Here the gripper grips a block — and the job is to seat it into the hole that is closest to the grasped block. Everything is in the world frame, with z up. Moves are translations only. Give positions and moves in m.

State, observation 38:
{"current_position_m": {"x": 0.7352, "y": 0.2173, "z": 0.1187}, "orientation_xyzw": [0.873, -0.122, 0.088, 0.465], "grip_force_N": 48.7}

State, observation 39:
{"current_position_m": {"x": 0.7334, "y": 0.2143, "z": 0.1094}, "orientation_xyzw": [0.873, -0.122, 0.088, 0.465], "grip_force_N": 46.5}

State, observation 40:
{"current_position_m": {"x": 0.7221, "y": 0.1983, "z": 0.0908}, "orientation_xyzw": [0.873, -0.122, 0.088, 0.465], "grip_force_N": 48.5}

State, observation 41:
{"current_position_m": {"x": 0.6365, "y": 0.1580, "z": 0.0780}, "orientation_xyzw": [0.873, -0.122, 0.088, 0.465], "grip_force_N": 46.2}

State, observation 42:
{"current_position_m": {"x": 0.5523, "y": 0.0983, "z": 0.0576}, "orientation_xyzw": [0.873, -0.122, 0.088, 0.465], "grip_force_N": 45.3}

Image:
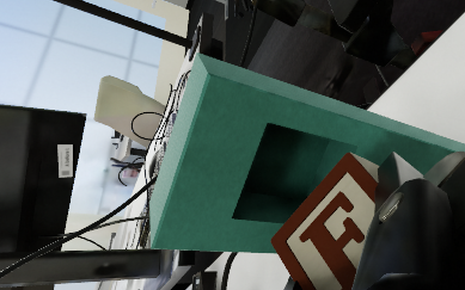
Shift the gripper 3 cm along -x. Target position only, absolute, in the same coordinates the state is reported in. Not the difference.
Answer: {"x": 0.5223, "y": 0.0983, "z": 0.0576}

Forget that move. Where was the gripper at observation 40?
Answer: {"x": 0.7221, "y": 0.1983, "z": 0.0908}

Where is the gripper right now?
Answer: {"x": 0.5523, "y": 0.0983, "z": 0.0576}
